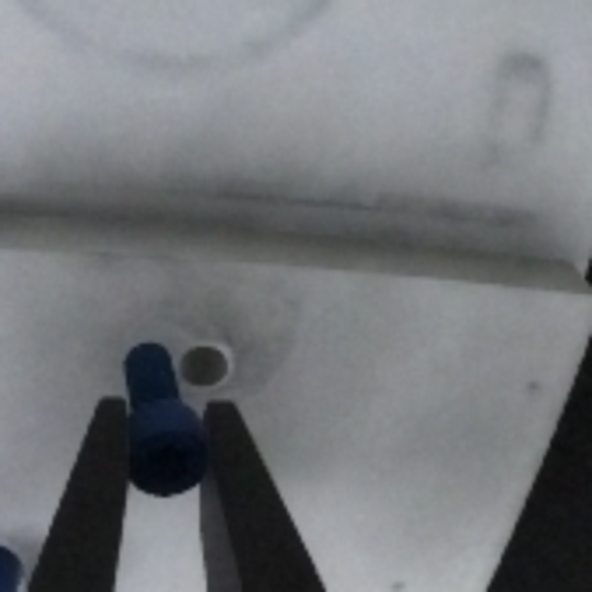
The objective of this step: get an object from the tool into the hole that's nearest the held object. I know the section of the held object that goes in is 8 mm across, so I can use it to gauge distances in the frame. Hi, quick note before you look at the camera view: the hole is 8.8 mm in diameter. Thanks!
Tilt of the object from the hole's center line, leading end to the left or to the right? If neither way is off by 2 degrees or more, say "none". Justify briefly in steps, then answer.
Leading end at x=147, y=361
20 mm back along its center line: x=161, y=432
If it were straight, that would be at x=145, y=435
The difference has a component of 16.1 px to the right
At about 6.6 px/mm, that's 16.1 / 6.6 = 2.4 mm
Its tail end leans asin(2.4 / 20) = 7° that way, so its leading end points to the left
Answer: Left

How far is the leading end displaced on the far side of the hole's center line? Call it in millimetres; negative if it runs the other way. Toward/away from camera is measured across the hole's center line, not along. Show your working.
Leading end at x=147, y=361, hole at x=203, y=366
Gap along the axis ≈ 12.9 mm
Pushed straight in, it lands at x=148, y=320
Its miss has a component of 47.3 px nearer to the camera
Scale that way ≈ 4.56 px/mm
Offset = 47.3 / 4.56 = 10.4 mm
Answer: -10.4

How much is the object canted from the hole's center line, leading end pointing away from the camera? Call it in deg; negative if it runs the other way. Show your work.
If it were straight, the object would be seen about 34° from end-on
It's seen about 33° from end-on
Its tail end leans 34 - 33 = 1° nearer to the camera, so its leading end points further from the camera
Answer: 1
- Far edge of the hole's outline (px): x=203, y=386
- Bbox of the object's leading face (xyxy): [123, 340, 171, 381]
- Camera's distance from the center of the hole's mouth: 17.2 cm
